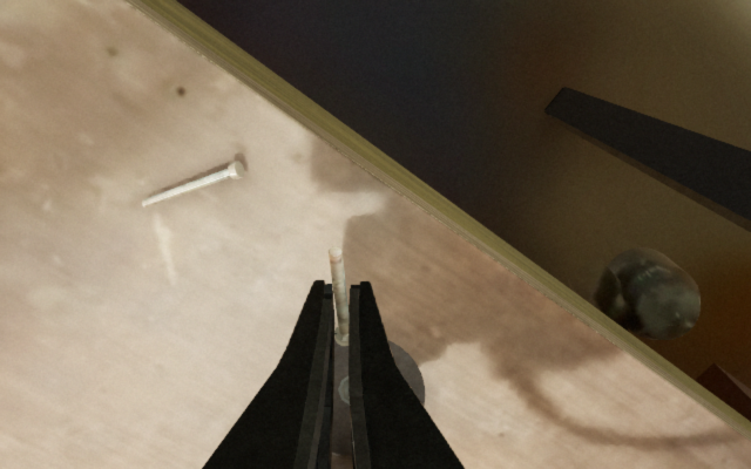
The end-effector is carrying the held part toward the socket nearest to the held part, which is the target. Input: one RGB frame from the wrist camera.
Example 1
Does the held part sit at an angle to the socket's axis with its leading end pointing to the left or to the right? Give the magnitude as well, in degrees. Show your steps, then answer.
Leading end at (345, 337)
30 mm back along its center line: (338, 276)
If it were straight, that would be at (340, 273)
The difference has a component of 2.9 px to the left
At about 3.8 px/mm, that's 2.9 / 3.8 = 0.8 mm
Its tail end leans asin(0.8 / 30) = 2° that way, so its leading end points to the right
So: right, 2 degrees
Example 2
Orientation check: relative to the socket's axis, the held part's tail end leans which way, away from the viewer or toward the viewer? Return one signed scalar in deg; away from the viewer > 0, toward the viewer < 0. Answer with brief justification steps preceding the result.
If it were straight, the held part would be seen about 34° from end-on
It's seen about 32° from end-on
Its tail end leans 34 - 32 = 2° toward the viewer, so its leading end points away from the viewer
So: -2
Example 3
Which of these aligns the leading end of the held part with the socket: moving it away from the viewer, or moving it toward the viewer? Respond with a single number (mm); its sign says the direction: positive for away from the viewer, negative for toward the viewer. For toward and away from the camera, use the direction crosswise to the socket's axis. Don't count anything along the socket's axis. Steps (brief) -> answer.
Leading end at (345, 337), socket at (357, 389)
Gap along the axis ≈ 21.0 mm
Pushed straight in, it lands at (348, 373)
Its miss has a component of 16.5 px away from the viewer
Scale that way ≈ 2.74 px/mm
Offset = 16.5 / 2.74 = 6.0 mm
So: -6.0
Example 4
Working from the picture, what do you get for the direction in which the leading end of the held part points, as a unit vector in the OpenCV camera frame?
[0.03, 0.67, 0.74]
